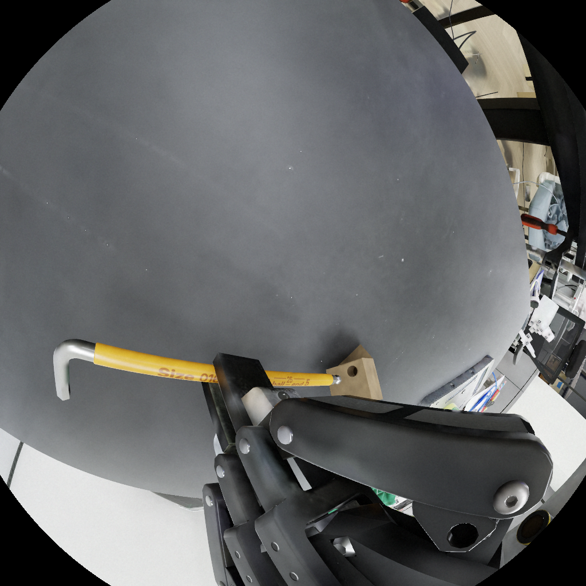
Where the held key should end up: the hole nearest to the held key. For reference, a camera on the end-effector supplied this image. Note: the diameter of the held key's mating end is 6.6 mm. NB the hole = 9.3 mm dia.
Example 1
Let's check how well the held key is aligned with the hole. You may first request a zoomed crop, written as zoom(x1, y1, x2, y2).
zoom(300, 330, 400, 430)
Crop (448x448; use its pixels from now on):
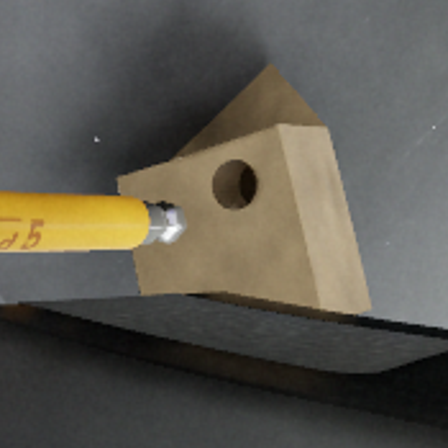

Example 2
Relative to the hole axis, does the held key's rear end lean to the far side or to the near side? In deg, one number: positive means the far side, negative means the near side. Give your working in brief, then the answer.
If it were straight, the held key would be seen about 30° from end-on
It's seen about 34° from end-on
Its rear end leans 34 - 30 = 4° to the far side, so its leading end points to the near side
Answer: +4

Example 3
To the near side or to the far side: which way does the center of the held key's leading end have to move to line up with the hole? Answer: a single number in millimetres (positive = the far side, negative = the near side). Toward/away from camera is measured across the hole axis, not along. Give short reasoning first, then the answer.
Leading end at (173, 221), hole at (234, 184)
Gap along the axis ≈ 31.1 mm
Pushed straight in, it lands at (258, 214)
Its miss has a component of 23.5 px to the near side
Scale that way ≈ 5.01 px/mm
Offset = 23.5 / 5.01 = 4.7 mm
Answer: +4.7

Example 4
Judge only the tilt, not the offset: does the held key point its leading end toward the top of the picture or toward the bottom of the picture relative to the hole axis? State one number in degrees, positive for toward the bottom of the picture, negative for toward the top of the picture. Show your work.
Leading end at (173, 221)
30 mm back along its center line: (45, 222)
If it were straight, that would be at (59, 228)
The difference has a component of 6.8 px toward the top of the picture
At about 7.53 px/mm, that's 6.8 / 7.53 = 0.9 mm
Its rear end leans asin(0.9 / 30) = 2° that way, so its leading end points toward the bottom of the picture
Answer: +2

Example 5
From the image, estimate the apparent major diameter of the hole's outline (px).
51

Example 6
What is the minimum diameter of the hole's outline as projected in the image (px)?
45

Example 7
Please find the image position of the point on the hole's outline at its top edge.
(233, 159)

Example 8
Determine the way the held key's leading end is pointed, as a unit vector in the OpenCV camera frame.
[0.70, 0.27, 0.66]

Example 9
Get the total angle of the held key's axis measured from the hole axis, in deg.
5
